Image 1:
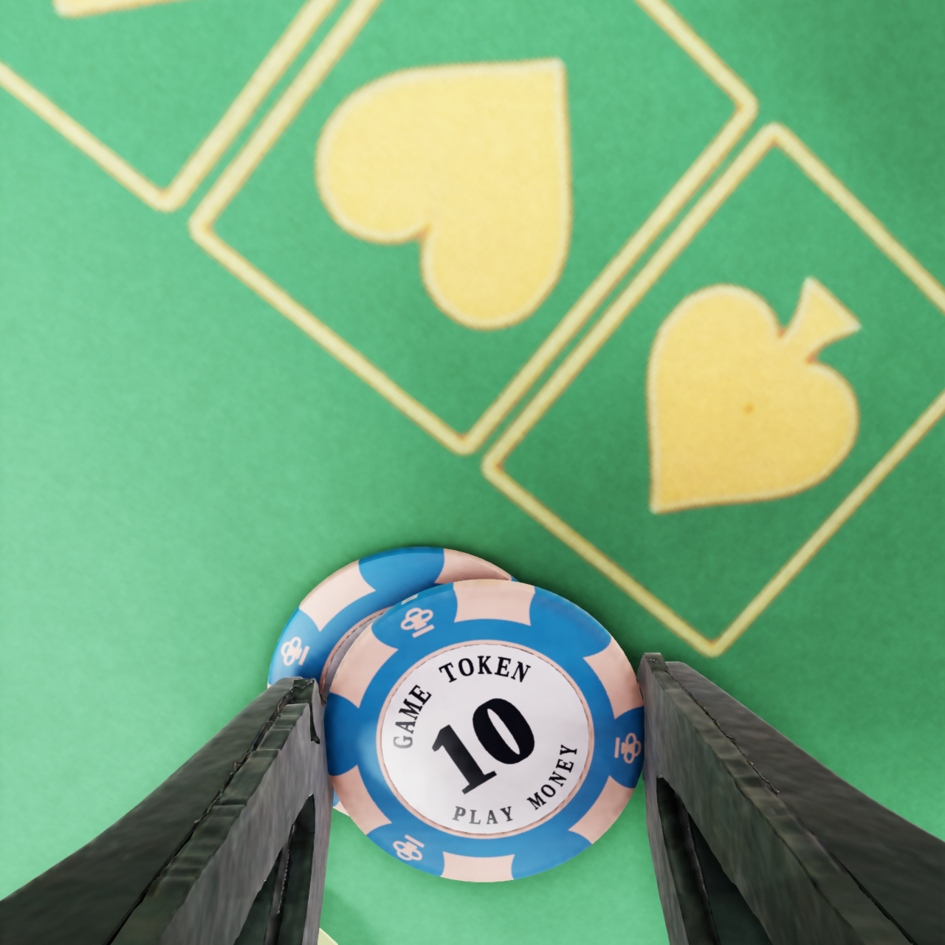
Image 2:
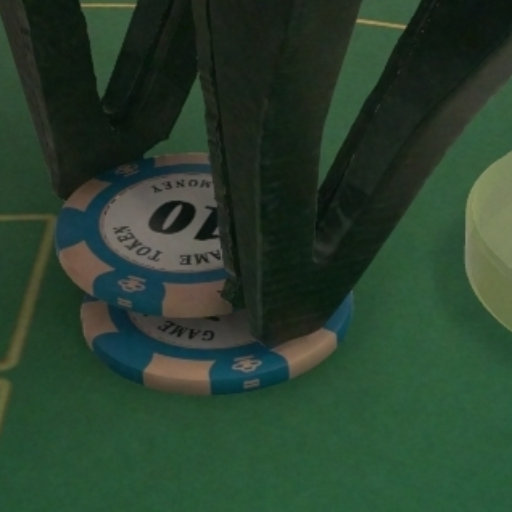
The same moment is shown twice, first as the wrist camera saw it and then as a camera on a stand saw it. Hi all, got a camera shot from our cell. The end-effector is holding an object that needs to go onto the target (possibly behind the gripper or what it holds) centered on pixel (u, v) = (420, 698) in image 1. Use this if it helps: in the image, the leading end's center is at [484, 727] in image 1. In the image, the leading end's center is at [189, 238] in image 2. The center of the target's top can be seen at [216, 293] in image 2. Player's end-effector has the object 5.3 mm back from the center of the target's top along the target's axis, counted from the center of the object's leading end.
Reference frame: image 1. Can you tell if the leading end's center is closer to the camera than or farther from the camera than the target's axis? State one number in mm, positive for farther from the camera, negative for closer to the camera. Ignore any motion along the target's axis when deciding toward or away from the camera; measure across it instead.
2
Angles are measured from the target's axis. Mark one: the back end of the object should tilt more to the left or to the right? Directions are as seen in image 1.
right
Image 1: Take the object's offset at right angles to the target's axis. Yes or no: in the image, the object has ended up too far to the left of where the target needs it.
No
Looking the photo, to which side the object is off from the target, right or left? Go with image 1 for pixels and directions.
Right
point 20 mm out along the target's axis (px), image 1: [421, 792]
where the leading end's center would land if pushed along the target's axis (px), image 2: [191, 267]
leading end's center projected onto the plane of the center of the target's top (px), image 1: [481, 706]
